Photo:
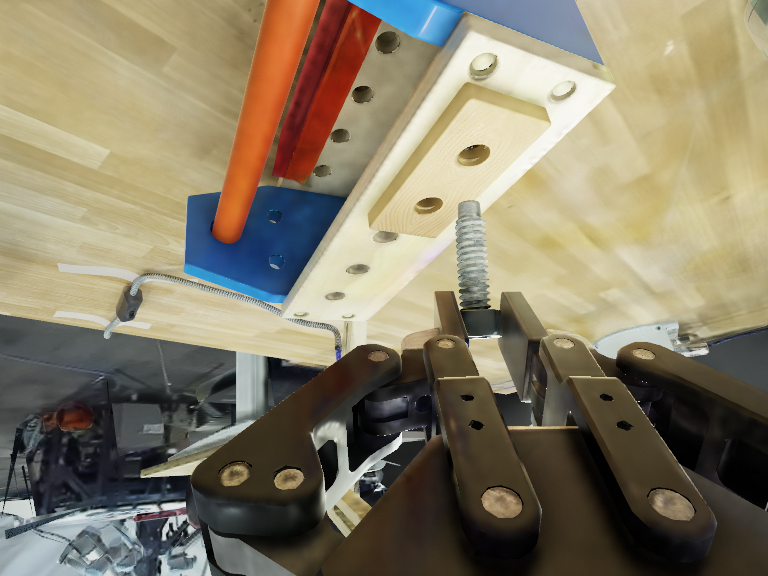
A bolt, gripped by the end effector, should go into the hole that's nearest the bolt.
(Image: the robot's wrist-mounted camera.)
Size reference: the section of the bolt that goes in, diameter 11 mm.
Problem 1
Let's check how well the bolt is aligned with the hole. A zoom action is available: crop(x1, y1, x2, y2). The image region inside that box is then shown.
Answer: crop(360, 70, 570, 280)
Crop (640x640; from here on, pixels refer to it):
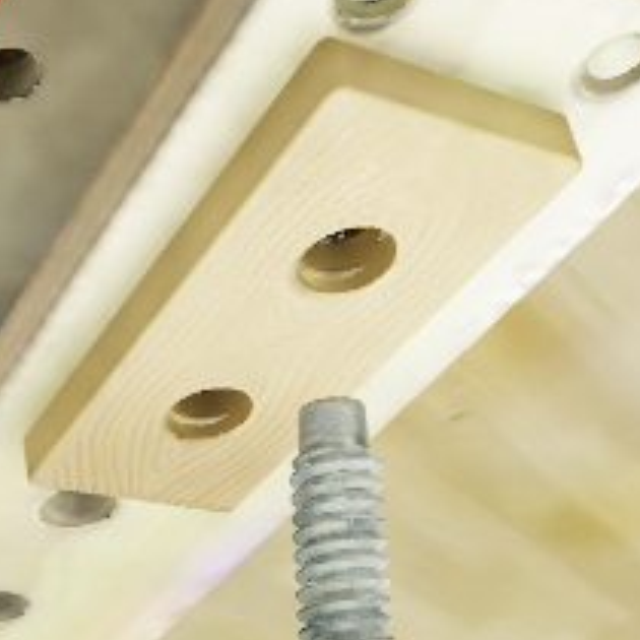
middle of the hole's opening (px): [347, 262]
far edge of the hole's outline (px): [354, 292]
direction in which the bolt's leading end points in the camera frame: [-0.03, -0.98, 0.17]
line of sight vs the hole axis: 53°
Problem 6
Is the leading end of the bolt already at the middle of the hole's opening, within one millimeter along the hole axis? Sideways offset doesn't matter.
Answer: no
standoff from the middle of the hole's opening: 25.3 mm
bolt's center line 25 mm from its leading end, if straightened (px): [375, 582]
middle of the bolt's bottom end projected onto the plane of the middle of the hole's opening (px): [291, 247]
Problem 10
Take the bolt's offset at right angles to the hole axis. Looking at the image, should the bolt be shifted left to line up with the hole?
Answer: No
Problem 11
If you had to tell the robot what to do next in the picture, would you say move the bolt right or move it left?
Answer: I'd say move it right.
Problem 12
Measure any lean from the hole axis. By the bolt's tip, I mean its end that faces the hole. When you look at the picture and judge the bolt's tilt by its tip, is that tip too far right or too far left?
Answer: The tip is too far right.
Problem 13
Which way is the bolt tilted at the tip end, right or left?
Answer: Right
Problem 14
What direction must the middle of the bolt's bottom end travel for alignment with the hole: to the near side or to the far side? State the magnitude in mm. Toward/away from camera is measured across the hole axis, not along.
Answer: far side, 6.6 mm
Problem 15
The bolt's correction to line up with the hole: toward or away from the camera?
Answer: Away
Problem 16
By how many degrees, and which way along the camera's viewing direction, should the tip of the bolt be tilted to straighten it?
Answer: 12° away from the camera
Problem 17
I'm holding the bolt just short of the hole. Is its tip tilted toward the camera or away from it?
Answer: Toward the camera.
